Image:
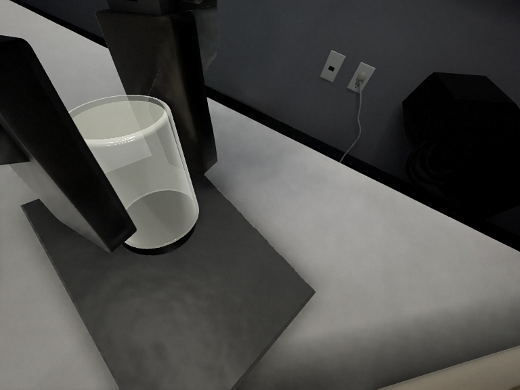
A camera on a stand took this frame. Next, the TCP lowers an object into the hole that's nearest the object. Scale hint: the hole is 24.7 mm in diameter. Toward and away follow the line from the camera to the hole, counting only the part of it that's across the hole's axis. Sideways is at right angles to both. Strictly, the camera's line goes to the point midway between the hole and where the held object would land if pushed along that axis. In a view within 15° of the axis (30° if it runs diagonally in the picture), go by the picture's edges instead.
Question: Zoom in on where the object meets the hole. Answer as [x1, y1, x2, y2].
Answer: [60, 90, 290, 320]
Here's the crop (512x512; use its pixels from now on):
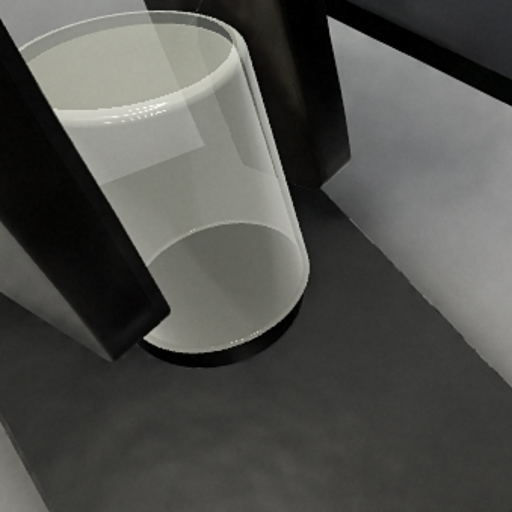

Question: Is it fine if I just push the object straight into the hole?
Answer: No. Tilt the object's top 7.9 degrees to the right and 11.4 degrees toward the viewer, pivoting on its bottom. Shift the object 0.0008 m to the left and 0.0017 m away from the viewer. Then push it straight in.
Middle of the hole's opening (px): (216, 287)
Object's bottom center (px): (221, 279)
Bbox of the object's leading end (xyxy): [127, 220, 309, 354]
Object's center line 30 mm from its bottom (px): (136, 84)
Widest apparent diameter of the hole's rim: 185 px
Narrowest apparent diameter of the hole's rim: 144 px
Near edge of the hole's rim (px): (232, 364)
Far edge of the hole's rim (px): (204, 222)
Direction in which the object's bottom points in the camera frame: [-0.03, 0.70, 0.71]
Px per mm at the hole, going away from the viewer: 5.8
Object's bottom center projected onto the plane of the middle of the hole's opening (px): (224, 296)
